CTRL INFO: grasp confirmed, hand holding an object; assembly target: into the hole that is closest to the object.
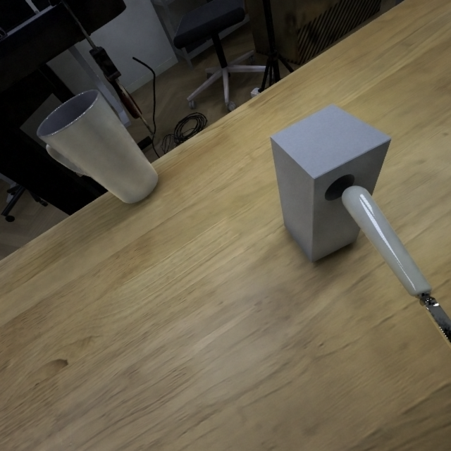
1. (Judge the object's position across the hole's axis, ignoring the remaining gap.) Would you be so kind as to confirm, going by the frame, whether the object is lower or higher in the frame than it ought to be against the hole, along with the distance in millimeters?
Higher, 3.0 mm
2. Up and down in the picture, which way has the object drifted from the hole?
Up
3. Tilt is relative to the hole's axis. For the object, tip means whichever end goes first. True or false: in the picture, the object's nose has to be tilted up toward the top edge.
False
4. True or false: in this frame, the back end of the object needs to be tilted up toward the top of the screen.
True
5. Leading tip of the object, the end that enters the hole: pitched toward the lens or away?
Away
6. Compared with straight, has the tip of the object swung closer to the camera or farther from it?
farther
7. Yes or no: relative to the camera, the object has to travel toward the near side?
Yes
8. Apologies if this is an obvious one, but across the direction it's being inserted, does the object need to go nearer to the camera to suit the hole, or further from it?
nearer
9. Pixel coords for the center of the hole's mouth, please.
(339, 188)
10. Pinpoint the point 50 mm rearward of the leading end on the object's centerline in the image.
(405, 269)
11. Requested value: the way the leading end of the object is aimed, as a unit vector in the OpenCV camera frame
[-0.18, -0.80, 0.57]
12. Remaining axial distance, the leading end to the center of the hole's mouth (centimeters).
0.25 cm
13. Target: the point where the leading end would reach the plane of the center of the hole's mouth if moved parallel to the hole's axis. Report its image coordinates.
(345, 186)
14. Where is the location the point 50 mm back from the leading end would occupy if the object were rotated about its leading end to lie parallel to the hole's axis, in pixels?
(429, 258)
